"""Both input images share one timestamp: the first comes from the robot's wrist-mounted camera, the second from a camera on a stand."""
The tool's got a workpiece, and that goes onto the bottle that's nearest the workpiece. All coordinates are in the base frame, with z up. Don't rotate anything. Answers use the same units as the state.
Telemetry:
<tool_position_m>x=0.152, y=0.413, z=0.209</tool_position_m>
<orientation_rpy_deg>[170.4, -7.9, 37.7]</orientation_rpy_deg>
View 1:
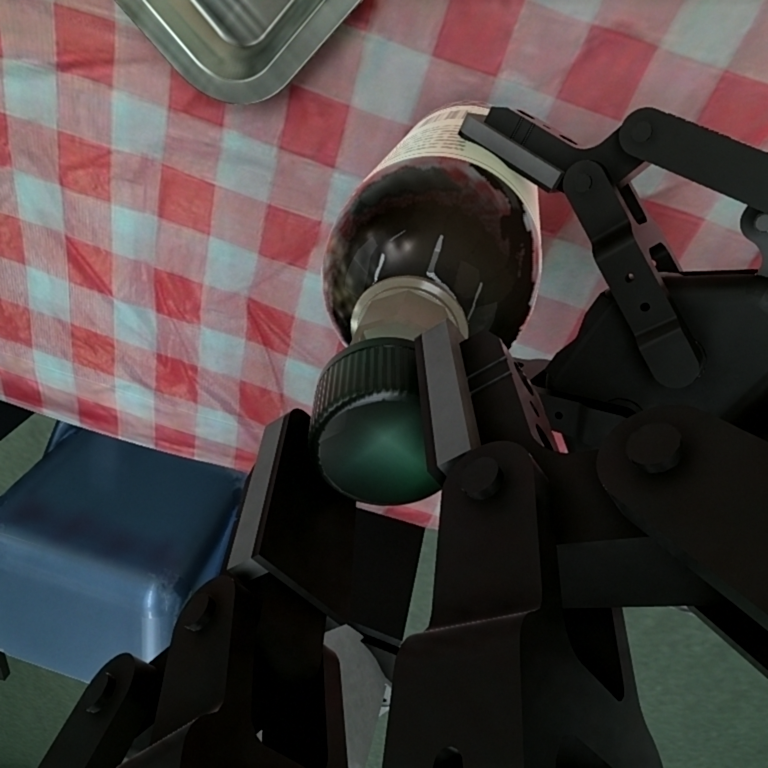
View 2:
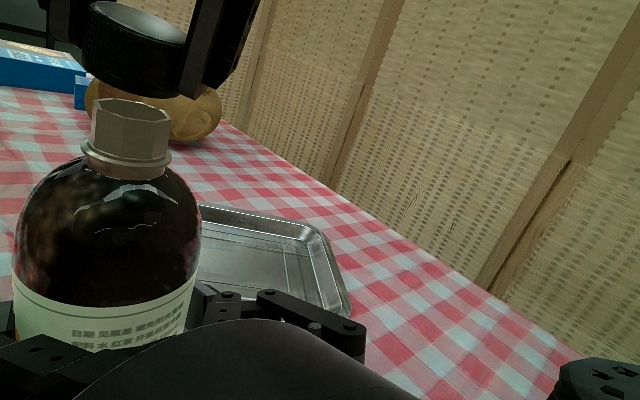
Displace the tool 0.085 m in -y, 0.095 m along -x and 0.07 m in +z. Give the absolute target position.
x=0.057, y=0.328, z=0.279
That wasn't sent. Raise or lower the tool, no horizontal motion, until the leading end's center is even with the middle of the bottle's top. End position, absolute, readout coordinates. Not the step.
x=0.152, y=0.413, z=0.197
